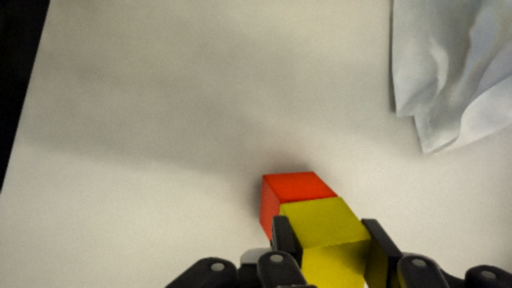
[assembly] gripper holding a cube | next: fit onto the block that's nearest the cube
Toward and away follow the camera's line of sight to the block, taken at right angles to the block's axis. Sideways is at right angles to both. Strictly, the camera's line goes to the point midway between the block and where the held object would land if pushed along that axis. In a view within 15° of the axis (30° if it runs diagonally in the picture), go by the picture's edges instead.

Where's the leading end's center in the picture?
(308, 226)
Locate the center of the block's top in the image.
(308, 225)
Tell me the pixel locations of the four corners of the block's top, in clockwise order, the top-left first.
(281, 201), (340, 195), (332, 248), (276, 256)
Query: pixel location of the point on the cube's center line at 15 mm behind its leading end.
(320, 248)
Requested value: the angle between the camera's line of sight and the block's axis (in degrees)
40.0°
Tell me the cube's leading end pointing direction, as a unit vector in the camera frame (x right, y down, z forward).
[-0.24, -0.43, 0.87]
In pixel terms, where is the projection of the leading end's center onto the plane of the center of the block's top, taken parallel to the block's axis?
(305, 222)
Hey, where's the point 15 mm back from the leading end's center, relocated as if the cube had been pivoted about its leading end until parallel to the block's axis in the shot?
(322, 245)
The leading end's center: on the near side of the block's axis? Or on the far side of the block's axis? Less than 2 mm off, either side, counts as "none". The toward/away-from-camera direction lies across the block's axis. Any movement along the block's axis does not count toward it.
near side
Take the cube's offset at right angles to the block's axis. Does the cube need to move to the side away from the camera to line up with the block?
Yes
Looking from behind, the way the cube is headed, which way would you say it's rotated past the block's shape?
Counterclockwise.
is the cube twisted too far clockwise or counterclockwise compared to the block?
counterclockwise
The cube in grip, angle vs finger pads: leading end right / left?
left
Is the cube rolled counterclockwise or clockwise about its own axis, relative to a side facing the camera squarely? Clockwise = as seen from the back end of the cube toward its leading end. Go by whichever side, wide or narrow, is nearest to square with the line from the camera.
clockwise
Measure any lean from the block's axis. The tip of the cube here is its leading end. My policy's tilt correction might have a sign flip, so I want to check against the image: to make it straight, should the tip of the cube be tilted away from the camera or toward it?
The tip should be tilted away from the camera.
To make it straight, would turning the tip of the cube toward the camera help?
No
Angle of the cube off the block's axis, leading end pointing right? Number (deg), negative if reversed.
5.7
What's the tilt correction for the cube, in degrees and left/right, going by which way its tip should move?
5.7° left
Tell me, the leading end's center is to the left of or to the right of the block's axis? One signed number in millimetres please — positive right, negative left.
-0.2
